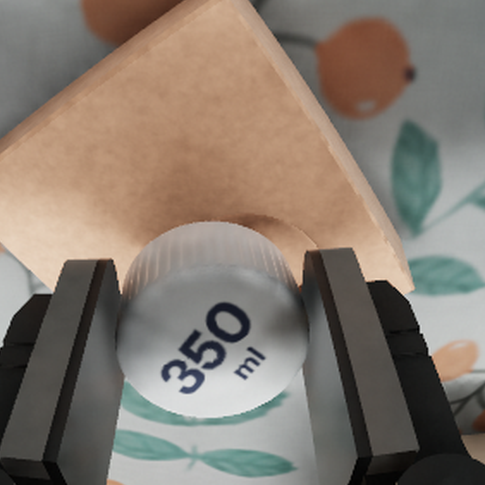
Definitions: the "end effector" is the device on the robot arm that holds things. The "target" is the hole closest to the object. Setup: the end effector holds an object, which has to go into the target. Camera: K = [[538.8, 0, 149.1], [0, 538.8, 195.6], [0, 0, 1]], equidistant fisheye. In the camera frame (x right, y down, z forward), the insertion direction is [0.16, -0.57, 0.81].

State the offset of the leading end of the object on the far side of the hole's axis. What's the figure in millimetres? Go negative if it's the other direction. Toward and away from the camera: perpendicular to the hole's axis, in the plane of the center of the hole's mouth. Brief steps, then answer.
Leading end at (208, 299), hole at (245, 277)
Gap along the axis ≈ 15.9 mm
Pushed straight in, it lands at (215, 240)
Its miss has a component of 34.9 px to the near side
Scale that way ≈ 3.81 px/mm
Offset = 34.9 / 3.81 = 9.2 mm
Answer: -9.2
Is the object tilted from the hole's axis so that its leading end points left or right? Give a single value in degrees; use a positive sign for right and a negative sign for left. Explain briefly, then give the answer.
Leading end at (208, 299)
10 mm back along its center line: (212, 334)
If it were straight, that would be at (203, 344)
The difference has a component of 8.3 px right
At about 6.42 px/mm, that's 8.3 / 6.42 = 1.3 mm
Its tail end leans asin(1.3 / 10) = 7° that way, so its leading end points left
Answer: -7
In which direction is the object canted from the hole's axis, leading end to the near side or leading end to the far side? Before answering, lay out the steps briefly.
Leading end at (208, 299)
10 mm back along its center line: (212, 334)
If it were straight, that would be at (203, 344)
The difference has a component of 8.9 px to the near side
At about 4.11 px/mm, that's 8.9 / 4.11 = 2.2 mm
Its tail end leans asin(2.2 / 10) = 13° that way, so its leading end points to the far side
Answer: Far side
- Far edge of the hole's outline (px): (240, 329)
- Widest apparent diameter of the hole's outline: 157 px
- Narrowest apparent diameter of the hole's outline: 116 px
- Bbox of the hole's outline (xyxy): [167, 213, 324, 329]
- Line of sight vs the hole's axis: 43 deg
